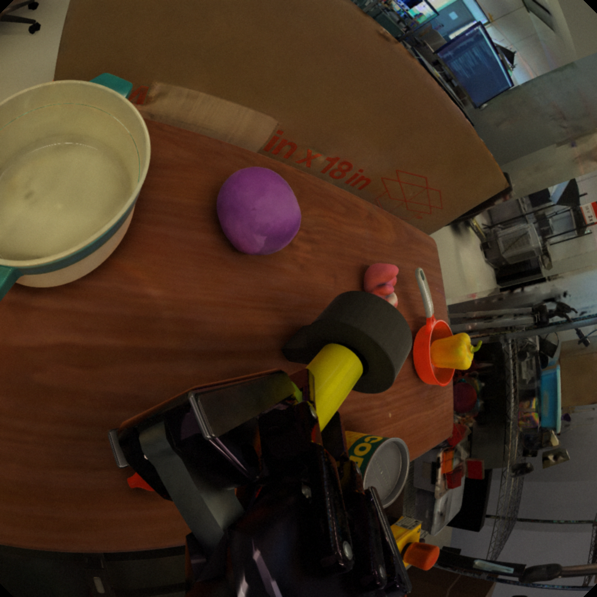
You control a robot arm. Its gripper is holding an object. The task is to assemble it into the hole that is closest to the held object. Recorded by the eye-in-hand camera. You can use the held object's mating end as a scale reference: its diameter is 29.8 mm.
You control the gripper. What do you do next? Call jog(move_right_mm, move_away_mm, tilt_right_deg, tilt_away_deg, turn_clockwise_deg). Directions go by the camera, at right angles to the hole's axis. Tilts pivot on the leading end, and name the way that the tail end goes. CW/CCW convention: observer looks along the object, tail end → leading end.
jog(2.2, 3.1, 0, 3, 0)
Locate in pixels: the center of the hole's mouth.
(347, 360)
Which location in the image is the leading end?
(342, 361)
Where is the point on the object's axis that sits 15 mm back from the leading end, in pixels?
(329, 377)
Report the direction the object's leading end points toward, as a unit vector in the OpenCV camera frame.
[0.58, -0.52, 0.63]
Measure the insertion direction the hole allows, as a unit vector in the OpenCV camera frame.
[0.59, -0.56, 0.59]
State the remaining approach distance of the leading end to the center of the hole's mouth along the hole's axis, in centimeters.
0.5 cm
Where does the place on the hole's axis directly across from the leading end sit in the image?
(343, 365)
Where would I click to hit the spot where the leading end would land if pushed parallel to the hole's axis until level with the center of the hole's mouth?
(346, 356)
